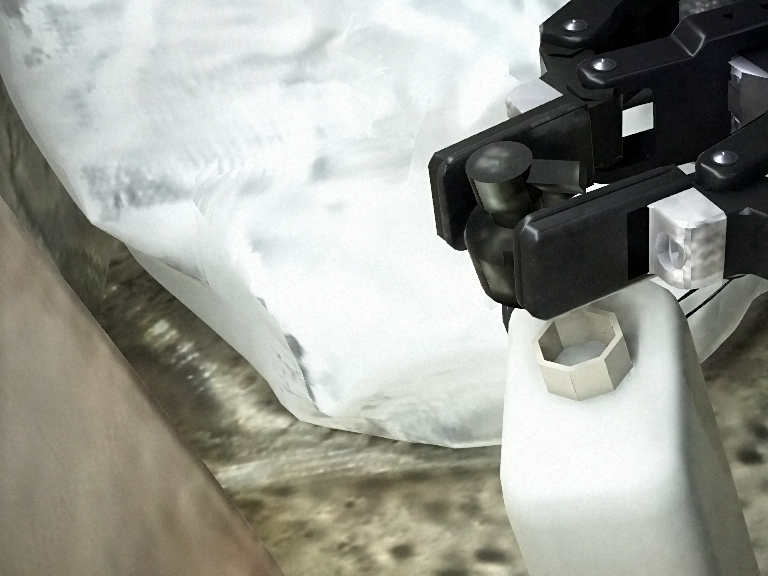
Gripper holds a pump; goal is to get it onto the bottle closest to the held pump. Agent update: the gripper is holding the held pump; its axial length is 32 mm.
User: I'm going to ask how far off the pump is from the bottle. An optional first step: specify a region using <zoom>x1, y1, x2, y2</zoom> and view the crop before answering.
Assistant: <zoom>350, 80, 720, 450</zoom>
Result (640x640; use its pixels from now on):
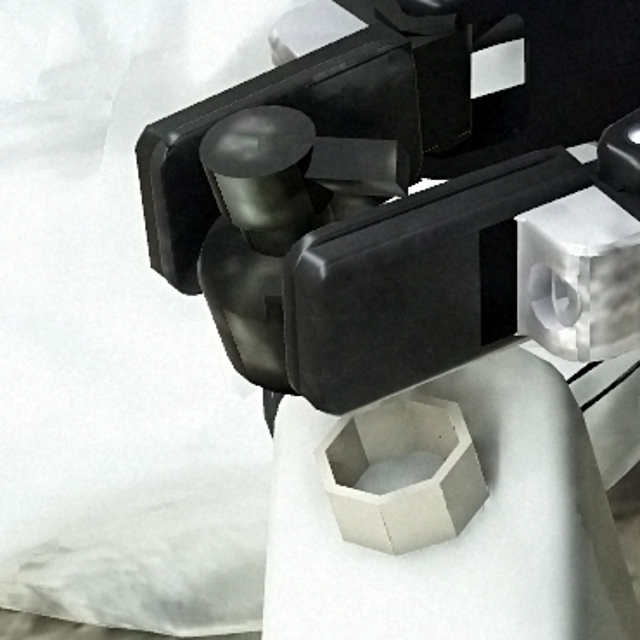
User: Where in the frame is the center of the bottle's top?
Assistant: (391, 446)
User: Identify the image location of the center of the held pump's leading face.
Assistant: (327, 333)
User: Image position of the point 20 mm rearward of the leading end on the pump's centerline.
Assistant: (281, 209)
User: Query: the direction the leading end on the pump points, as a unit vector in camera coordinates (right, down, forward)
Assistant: [0.31, 0.73, 0.61]
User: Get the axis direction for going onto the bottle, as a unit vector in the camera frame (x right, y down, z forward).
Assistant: [0.29, 0.73, 0.61]
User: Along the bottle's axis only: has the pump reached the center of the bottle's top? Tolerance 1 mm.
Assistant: no
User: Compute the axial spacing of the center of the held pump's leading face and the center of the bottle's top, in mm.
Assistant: 13.0
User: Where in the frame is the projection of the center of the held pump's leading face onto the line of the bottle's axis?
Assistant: (364, 367)
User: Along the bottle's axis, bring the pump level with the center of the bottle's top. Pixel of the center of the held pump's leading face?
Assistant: (354, 412)
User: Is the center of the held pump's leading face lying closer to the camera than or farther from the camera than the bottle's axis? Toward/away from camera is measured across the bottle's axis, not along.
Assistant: farther
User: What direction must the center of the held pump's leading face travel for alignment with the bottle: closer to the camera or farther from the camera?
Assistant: closer
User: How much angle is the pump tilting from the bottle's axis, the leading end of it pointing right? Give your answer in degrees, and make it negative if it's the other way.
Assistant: 1
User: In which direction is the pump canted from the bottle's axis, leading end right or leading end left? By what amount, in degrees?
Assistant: 1° right
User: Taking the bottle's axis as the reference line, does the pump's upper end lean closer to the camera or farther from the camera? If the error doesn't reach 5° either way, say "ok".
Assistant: ok
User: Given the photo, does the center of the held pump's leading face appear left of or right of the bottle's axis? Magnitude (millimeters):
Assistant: 2.9 mm left
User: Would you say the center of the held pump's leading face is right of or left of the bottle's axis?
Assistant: left
